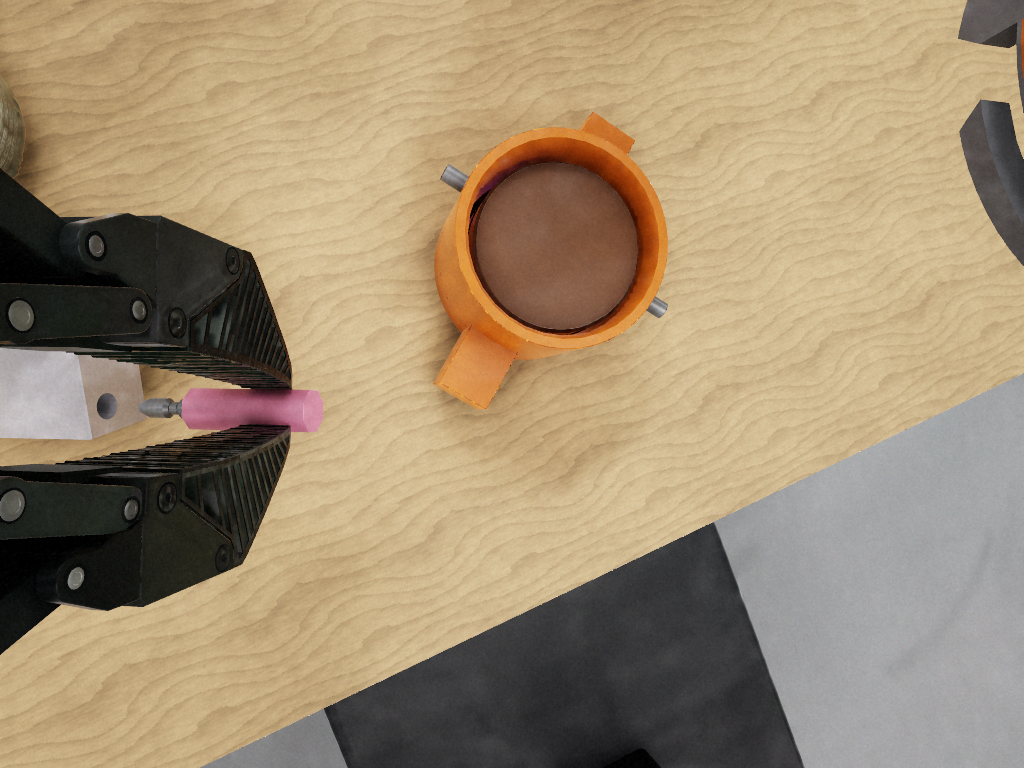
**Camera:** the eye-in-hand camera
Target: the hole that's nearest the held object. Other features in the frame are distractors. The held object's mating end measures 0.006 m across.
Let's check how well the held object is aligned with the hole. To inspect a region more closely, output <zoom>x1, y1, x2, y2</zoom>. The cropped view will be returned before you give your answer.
<zoom>40, 310, 270, 540</zoom>
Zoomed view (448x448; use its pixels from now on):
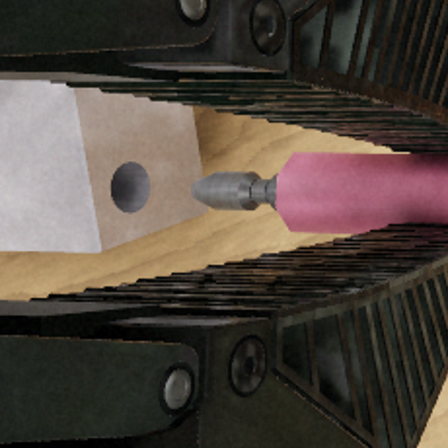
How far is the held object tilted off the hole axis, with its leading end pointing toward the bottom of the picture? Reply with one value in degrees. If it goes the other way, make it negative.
-1
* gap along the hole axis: 15 mm
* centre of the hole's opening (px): (130, 187)
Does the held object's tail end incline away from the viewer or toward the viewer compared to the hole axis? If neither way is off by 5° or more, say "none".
none
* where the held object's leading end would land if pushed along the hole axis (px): (111, 189)
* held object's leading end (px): (196, 190)
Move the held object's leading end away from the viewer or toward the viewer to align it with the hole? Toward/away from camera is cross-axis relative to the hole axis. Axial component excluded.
away
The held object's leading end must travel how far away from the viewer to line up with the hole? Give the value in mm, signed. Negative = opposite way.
4
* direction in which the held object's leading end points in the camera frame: [-0.98, -0.01, 0.19]
